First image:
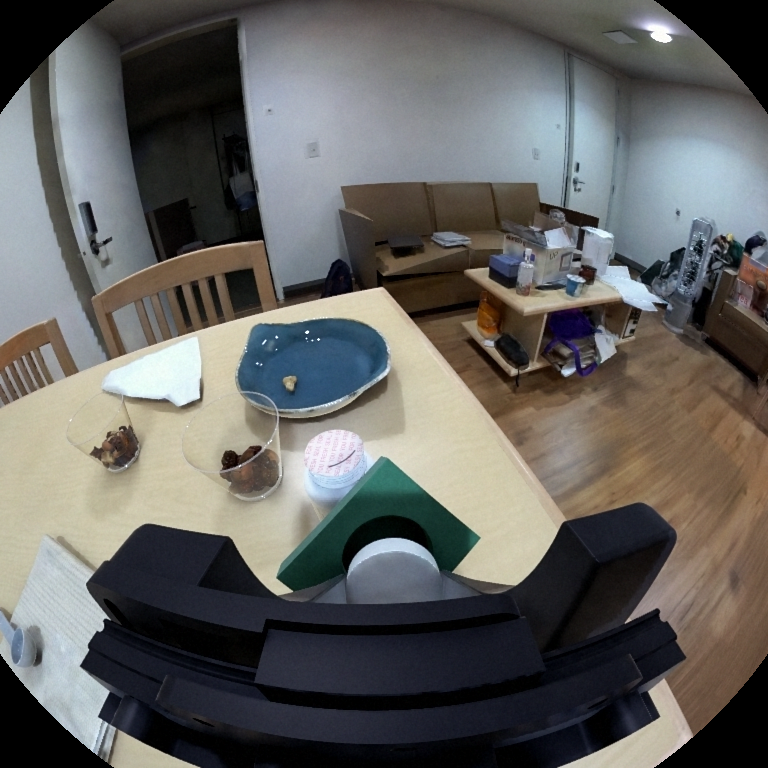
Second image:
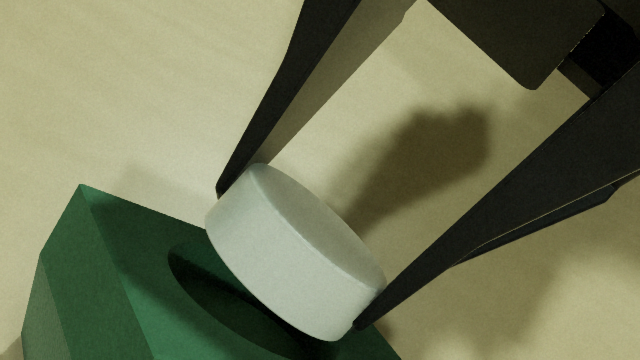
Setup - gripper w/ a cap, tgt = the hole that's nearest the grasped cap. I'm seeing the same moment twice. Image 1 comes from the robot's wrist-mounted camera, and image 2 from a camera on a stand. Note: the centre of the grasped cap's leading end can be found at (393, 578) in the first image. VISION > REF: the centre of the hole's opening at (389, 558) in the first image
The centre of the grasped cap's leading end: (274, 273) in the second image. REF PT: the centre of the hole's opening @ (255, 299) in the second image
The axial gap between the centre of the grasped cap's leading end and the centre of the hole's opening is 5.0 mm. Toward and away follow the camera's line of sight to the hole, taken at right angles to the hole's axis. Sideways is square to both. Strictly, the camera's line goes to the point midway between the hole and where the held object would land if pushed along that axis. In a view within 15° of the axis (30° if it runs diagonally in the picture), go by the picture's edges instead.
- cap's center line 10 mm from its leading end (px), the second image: (301, 244)

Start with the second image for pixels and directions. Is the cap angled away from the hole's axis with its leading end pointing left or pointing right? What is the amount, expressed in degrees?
10° left

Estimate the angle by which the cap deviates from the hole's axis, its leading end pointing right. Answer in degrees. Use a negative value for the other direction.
-10
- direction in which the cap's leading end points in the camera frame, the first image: [0.00, 0.14, 0.99]
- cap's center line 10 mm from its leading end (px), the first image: (393, 587)
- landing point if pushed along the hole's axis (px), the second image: (264, 290)
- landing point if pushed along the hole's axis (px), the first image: (391, 574)

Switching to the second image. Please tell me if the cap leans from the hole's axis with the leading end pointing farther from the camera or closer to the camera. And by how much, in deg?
0°
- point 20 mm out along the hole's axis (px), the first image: (397, 574)

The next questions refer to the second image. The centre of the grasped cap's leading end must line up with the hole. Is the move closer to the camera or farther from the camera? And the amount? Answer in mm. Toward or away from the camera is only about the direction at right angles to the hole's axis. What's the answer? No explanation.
9.1 mm closer

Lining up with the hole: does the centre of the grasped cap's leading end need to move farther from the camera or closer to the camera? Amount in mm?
9.1 mm closer
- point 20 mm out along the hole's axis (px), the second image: (300, 229)
